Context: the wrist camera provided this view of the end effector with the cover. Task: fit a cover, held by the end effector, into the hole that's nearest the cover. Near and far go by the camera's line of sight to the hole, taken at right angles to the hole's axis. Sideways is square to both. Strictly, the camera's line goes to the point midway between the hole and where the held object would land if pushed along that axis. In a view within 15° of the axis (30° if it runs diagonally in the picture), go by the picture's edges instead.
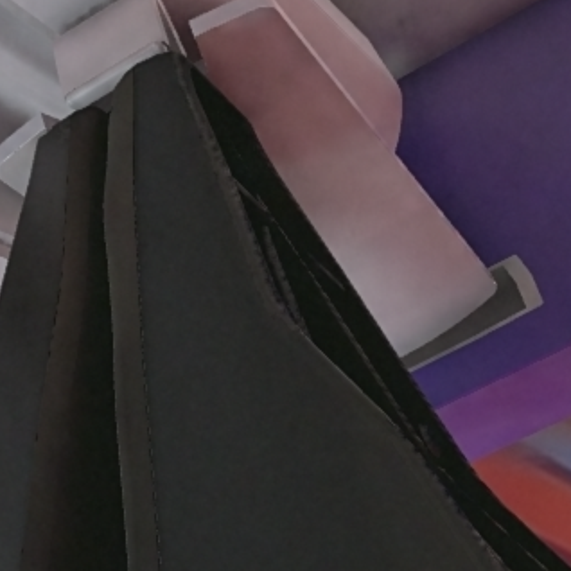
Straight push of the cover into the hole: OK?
No. Swing the cover's rear end 6° toward the bottom of the picture, pivoting on its leading end. Turn it 5° clockwise, as seen from its rear end. Then guide it straight in.

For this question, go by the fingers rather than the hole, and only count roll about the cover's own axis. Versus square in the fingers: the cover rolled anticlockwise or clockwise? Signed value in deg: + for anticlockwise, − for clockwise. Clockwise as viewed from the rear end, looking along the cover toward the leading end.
2
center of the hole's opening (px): x=411, y=339
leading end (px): x=409, y=342
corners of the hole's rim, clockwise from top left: x=303, y=365, x=507, y=262, x=527, y=310, x=318, y=413
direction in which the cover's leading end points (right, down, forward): [0.37, 0.39, 0.84]
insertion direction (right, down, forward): [0.42, 0.29, 0.86]
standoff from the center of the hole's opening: 0.5 mm
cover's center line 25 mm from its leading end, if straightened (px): x=309, y=286
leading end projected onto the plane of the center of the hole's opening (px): x=410, y=343
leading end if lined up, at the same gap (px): x=410, y=338
